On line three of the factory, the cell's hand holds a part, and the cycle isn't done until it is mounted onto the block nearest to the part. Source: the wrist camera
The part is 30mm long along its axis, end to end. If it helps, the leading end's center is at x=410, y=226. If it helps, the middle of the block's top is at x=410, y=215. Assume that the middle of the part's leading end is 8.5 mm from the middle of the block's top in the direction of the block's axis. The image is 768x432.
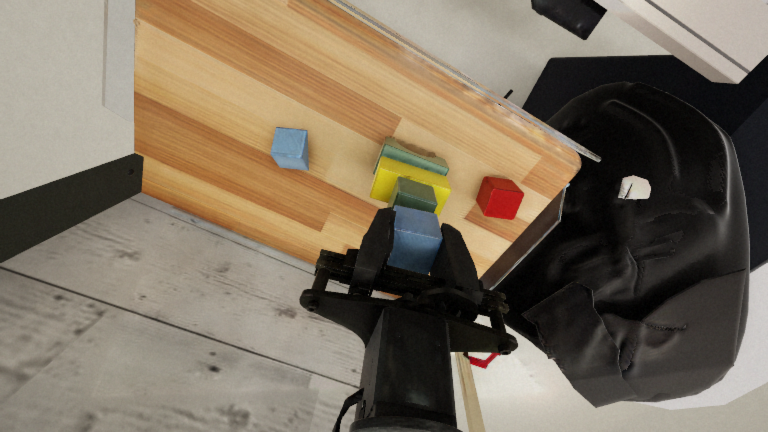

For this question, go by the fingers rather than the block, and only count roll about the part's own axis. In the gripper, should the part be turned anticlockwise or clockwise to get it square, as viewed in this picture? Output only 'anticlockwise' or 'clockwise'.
clockwise
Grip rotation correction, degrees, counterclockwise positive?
-2°
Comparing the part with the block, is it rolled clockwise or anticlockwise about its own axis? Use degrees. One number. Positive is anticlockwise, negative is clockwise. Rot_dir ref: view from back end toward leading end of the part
5
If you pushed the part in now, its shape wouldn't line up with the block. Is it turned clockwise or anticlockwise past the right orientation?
It's turned anticlockwise past it.
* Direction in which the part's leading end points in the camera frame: [0.06, -0.48, 0.88]
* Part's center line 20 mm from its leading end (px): x=411, y=243
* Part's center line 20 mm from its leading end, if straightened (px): x=411, y=243
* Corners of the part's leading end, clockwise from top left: x=394, y=204, x=437, y=213, x=425, y=248, x=385, y=239
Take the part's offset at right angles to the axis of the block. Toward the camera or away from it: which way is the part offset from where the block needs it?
Away
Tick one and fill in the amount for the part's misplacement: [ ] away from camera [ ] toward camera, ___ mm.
Away from camera, 4 mm
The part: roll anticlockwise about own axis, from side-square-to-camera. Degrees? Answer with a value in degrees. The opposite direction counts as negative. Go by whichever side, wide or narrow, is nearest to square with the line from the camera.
-18
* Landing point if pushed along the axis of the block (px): x=410, y=220
